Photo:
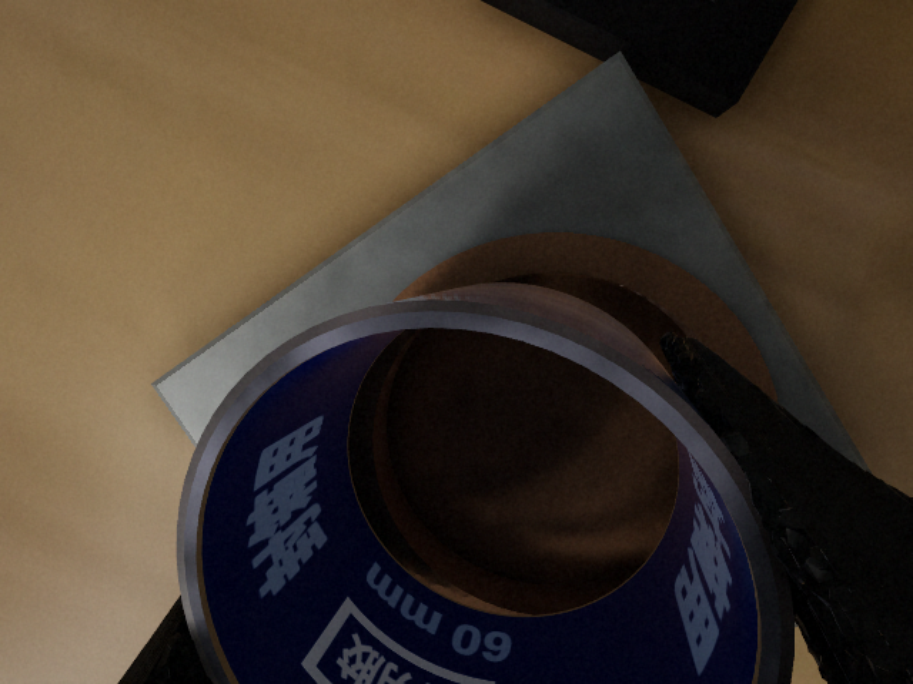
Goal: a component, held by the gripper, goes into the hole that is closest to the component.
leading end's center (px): [501, 463]
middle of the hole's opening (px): [547, 454]
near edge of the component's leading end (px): [504, 282]
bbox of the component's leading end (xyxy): [335, 282, 695, 628]
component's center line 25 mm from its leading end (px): [481, 513]
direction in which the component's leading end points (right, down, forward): [0.23, -0.15, 0.96]
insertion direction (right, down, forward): [0.14, -0.17, 0.98]
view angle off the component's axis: 23 degrees
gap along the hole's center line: 4.1 mm
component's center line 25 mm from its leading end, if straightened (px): [494, 517]
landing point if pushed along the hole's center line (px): [502, 456]
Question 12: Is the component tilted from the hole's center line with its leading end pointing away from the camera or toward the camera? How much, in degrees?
1 degree away
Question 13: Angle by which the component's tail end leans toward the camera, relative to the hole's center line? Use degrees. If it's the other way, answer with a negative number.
+1
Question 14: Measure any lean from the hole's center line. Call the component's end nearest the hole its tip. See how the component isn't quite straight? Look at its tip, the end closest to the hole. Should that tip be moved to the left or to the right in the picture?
Left
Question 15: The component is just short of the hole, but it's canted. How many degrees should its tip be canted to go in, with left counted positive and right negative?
+5°
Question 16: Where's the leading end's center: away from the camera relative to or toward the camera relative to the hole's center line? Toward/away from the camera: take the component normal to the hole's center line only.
away
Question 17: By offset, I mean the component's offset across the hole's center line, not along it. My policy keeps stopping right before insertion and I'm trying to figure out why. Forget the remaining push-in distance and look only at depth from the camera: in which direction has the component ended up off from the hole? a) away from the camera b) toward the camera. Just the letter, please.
a
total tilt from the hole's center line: 6 degrees
